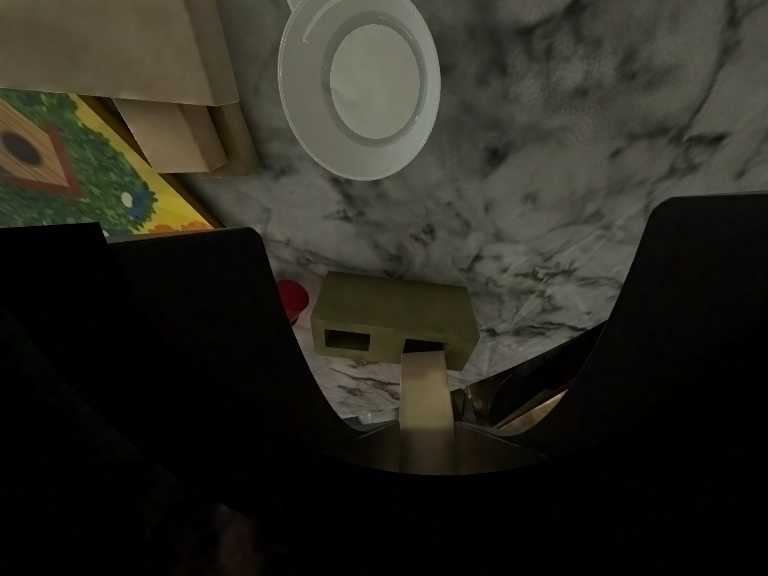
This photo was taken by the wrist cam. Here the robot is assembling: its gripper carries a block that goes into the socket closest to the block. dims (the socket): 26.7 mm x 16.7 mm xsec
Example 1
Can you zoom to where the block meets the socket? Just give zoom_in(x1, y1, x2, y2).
zoom_in(320, 310, 520, 510)
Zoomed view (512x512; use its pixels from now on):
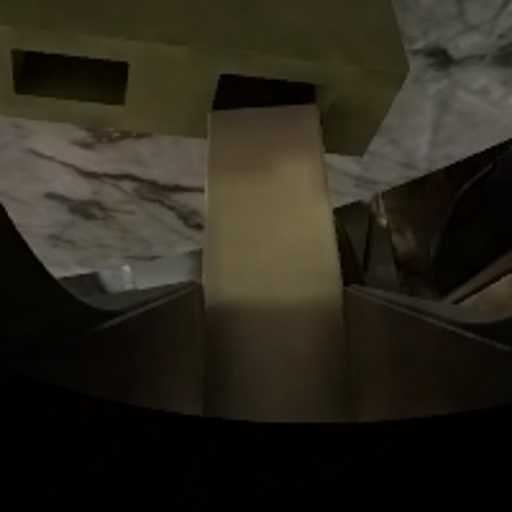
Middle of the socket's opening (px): [271, 101]
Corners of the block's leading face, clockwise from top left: [207, 109], [317, 101], [321, 145], [217, 151]
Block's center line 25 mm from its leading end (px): [270, 224]
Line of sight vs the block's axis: 50 degrees
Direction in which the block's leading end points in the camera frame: [0.08, -0.56, 0.82]
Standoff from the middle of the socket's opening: 2.5 mm
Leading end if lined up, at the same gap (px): [272, 111]
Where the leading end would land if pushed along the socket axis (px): [264, 118]
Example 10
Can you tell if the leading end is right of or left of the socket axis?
Left
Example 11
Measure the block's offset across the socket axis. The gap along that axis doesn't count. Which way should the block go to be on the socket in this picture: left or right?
right
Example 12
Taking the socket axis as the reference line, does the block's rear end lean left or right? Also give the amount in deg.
0 degrees
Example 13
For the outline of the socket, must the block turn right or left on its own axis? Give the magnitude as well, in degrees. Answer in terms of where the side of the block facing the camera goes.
Right, 17 degrees
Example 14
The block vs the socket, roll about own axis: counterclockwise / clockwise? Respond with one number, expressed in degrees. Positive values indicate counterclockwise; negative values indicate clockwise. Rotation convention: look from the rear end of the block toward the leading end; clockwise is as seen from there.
17
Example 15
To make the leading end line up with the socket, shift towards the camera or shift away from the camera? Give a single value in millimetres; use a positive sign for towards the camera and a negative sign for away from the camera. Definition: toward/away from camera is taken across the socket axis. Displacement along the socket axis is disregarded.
6.4
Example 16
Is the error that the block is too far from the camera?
Yes
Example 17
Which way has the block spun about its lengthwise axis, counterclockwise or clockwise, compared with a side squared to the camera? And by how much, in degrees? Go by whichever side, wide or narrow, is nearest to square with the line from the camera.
Counterclockwise, 4 degrees
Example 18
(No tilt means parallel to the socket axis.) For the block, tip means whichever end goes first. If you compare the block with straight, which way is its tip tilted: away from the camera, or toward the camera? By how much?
Away from the camera, 6 degrees
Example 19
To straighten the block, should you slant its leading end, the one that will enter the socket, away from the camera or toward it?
toward
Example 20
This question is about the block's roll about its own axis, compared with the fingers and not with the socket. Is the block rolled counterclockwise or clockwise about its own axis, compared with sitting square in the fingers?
Counterclockwise
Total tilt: 6 degrees
